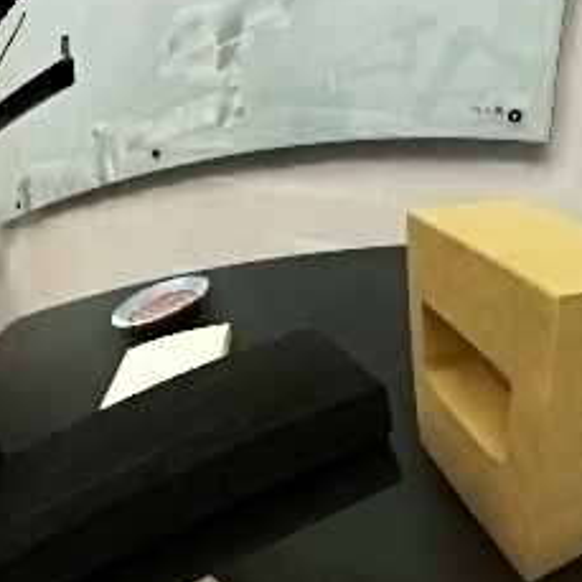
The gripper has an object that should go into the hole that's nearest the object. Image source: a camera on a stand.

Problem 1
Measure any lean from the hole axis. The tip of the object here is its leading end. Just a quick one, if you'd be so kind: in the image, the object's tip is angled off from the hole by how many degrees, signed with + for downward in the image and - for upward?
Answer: -3.3°
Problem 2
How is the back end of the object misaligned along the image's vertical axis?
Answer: Tilted down
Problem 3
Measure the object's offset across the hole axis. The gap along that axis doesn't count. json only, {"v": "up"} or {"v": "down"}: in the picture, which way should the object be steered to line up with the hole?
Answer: {"v": "down"}
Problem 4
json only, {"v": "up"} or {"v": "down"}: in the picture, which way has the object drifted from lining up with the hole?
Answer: {"v": "up"}
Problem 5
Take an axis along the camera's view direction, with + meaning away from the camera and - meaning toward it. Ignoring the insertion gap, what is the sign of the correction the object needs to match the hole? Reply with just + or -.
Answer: +
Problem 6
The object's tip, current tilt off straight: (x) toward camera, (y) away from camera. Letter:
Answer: y
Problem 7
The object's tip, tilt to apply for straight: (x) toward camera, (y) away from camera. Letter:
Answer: x
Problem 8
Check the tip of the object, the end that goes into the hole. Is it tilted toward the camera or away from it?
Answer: Away from it
